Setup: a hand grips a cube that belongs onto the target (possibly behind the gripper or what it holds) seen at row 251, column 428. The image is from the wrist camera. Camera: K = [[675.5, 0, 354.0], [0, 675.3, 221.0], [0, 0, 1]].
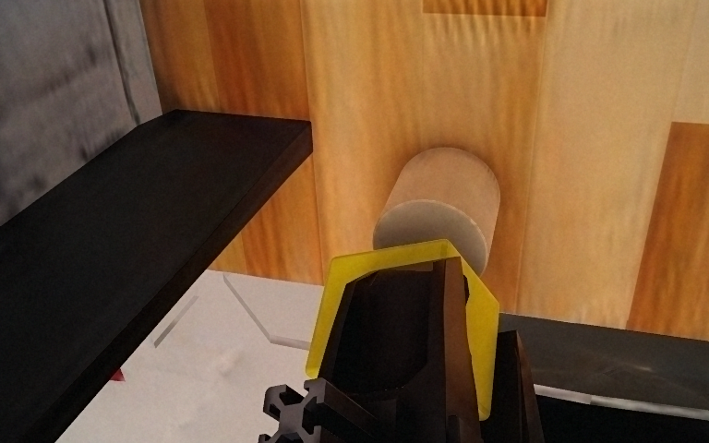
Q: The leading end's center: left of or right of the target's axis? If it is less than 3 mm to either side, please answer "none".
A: none
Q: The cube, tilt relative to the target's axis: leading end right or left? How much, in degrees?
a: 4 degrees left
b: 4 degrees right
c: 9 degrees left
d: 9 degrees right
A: c
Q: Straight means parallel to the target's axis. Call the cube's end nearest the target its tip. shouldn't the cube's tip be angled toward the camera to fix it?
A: no
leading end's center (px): (416, 278)
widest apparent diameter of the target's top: 118 px
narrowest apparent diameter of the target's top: 95 px
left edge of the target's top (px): (372, 232)
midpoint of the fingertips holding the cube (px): (444, 308)
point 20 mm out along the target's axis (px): (411, 302)
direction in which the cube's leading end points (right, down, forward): [0.18, -0.82, 0.54]
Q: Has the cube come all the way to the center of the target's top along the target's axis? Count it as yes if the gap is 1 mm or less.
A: no
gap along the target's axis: 12 mm
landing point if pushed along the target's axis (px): (426, 251)
